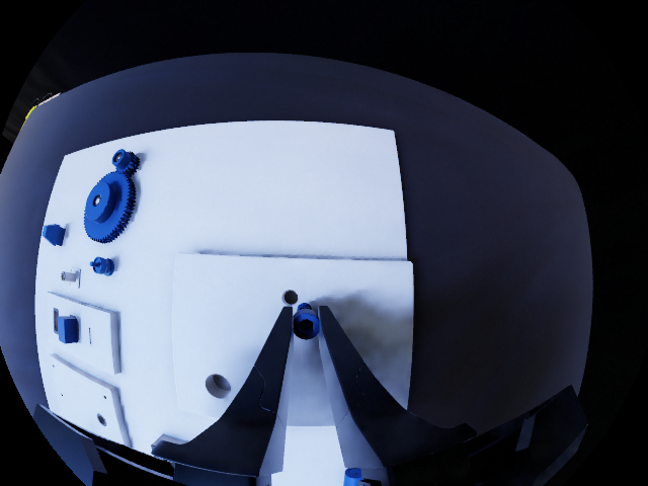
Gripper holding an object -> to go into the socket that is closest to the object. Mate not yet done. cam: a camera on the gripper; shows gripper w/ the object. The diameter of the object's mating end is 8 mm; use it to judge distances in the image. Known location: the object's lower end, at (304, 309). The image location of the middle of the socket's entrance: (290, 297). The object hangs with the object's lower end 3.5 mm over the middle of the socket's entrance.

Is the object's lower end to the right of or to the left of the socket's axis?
right
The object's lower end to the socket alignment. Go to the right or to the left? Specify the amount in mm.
left, 8.1 mm
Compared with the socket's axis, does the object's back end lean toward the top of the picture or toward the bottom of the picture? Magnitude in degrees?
down, 12°
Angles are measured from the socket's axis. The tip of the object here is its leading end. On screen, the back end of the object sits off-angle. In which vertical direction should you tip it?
Up
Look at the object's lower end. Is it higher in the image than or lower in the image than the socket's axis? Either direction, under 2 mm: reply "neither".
lower
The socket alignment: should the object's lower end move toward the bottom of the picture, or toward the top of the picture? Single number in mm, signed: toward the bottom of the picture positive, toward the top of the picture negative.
-6.3
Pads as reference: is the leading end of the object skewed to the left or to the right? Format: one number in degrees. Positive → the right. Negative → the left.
0
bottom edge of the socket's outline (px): (289, 305)
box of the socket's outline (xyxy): [282, 289, 297, 305]
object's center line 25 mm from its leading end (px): (306, 324)
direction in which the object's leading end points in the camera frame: [-0.11, 0.01, 0.99]
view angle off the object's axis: 16°
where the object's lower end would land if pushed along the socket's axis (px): (304, 309)
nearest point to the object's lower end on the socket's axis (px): (289, 297)
